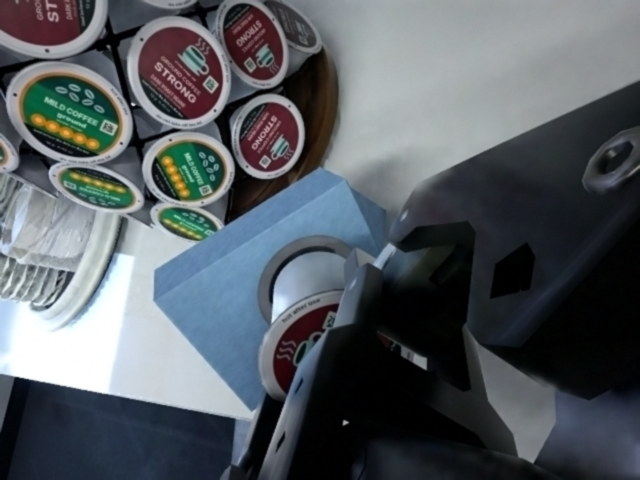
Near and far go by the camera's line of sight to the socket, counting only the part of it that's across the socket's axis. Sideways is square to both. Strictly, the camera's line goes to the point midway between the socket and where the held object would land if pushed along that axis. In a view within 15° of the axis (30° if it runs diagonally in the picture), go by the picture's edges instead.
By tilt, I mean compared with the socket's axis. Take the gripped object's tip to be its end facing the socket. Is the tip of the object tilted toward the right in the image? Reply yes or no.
yes

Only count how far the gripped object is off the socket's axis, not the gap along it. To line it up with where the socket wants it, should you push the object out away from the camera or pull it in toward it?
Push out
